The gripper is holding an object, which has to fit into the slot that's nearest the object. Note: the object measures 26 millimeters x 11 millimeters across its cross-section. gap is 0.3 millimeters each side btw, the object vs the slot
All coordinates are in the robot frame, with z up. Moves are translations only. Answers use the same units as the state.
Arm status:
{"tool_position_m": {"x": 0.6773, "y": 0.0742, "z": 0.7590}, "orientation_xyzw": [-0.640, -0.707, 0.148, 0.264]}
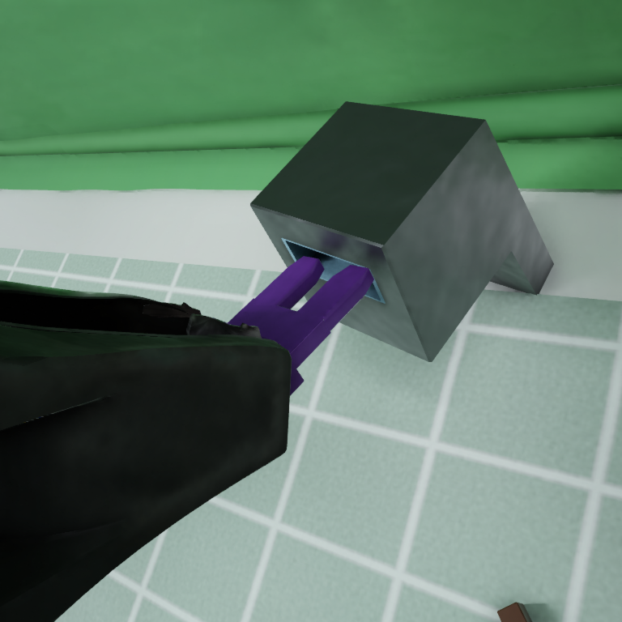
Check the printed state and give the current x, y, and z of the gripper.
{"x": 0.6773, "y": 0.0742, "z": 0.7590}
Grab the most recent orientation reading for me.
[-0.640, -0.707, 0.148, 0.264]
